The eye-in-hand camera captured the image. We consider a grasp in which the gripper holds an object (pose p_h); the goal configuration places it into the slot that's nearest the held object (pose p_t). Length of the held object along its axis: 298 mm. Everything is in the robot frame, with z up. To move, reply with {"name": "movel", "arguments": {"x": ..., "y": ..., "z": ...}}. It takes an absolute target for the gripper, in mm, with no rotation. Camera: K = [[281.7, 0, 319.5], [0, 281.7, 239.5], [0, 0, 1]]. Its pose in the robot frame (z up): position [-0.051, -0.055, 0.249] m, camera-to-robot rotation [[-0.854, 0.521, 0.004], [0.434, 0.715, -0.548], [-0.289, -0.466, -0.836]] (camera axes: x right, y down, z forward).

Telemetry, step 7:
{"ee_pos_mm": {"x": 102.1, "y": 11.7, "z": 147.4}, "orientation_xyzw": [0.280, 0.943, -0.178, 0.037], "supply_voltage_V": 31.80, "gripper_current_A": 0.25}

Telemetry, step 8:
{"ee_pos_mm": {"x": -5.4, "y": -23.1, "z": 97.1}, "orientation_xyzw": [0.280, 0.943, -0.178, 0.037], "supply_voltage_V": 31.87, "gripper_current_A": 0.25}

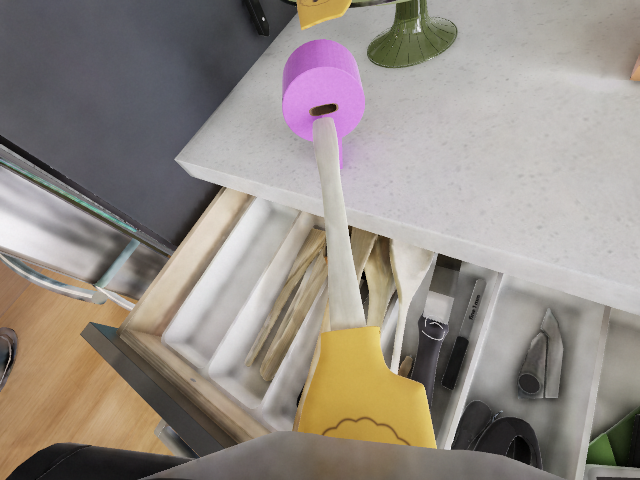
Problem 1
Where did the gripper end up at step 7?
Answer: {"x": 102.1, "y": 11.7, "z": 147.4}

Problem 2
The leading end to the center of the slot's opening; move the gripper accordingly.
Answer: {"name": "movel", "arguments": {"x": -11.1, "y": -30.6, "z": 99.5}}

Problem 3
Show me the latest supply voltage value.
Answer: 31.87 V
